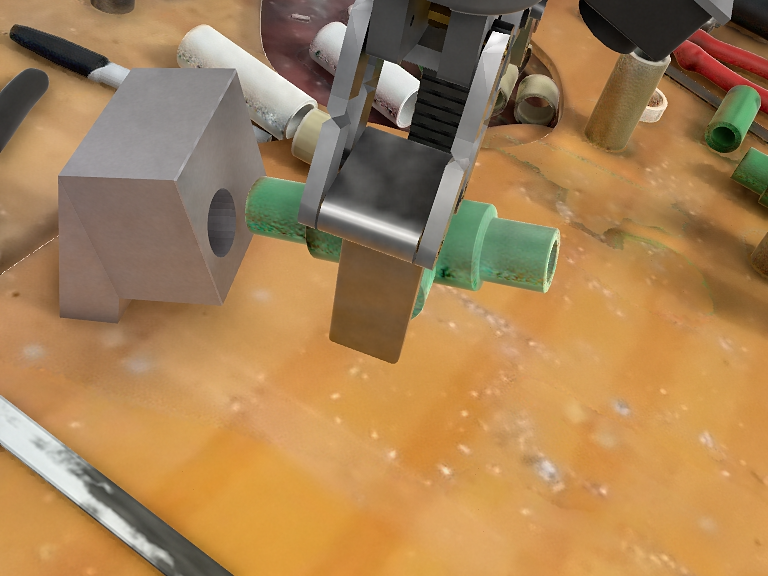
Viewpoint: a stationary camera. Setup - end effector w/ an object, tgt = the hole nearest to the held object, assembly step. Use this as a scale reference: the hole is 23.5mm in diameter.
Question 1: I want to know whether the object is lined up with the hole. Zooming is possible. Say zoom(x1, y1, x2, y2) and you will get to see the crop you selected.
zoom(150, 110, 320, 280)
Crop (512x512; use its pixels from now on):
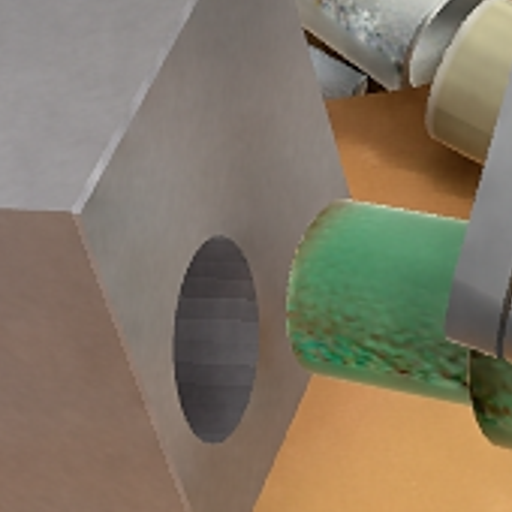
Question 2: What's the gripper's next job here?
Tilt the object's tail end 7° toward the top of the picture and 6° away from the viewer, pivoting on its leading end. Shift the object 6.6 mm toward the bottom of the picture. Then guide it straight in.
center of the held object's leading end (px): (328, 287)
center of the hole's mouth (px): (217, 340)
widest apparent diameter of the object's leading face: 177 px
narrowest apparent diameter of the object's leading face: 82 px
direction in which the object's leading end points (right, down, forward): [-0.93, -0.19, 0.32]
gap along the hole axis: 13.2 mm
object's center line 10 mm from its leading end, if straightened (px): (412, 291)
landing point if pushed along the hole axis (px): (218, 282)
